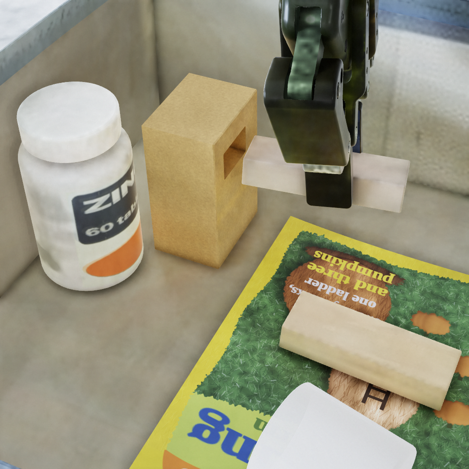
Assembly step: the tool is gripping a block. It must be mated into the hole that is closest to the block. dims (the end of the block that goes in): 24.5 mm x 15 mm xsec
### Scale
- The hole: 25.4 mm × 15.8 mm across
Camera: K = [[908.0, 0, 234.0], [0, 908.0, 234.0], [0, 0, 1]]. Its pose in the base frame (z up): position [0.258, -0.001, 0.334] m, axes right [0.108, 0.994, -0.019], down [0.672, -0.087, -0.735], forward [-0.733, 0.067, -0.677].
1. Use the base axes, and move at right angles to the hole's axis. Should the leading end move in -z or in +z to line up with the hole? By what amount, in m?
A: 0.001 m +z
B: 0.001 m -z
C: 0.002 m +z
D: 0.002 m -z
C
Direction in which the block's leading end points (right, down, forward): [-0.97, -0.18, 0.17]
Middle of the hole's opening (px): [235, 152]

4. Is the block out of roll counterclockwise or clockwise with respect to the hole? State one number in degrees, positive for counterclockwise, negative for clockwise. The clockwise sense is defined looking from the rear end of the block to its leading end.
-8

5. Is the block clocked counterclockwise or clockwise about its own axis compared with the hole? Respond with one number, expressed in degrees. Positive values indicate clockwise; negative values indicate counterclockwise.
8
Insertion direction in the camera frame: [-0.91, -0.27, 0.32]

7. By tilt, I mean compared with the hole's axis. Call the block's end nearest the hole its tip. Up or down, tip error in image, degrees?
Down 5°

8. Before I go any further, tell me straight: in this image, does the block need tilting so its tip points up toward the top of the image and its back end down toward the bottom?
Yes

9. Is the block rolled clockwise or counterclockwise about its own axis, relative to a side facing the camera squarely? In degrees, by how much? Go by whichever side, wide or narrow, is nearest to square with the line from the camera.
Counterclockwise, 31°
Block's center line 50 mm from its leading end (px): [349, 176]
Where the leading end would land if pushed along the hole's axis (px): [235, 155]
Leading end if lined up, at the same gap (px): [247, 156]

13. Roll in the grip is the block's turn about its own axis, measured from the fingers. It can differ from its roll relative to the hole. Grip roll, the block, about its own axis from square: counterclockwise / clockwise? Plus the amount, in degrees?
Clockwise, 8°

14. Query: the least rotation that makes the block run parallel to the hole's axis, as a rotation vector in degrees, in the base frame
[2, -1, -11]
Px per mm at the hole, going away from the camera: 0.7

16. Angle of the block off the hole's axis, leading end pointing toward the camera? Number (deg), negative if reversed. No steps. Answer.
10

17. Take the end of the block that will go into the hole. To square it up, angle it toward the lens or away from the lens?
Away from the lens

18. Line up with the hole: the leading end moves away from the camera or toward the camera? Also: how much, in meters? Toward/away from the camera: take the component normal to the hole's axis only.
Toward, 0.001 m
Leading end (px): [247, 159]
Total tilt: 11°
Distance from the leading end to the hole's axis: 0.002 m
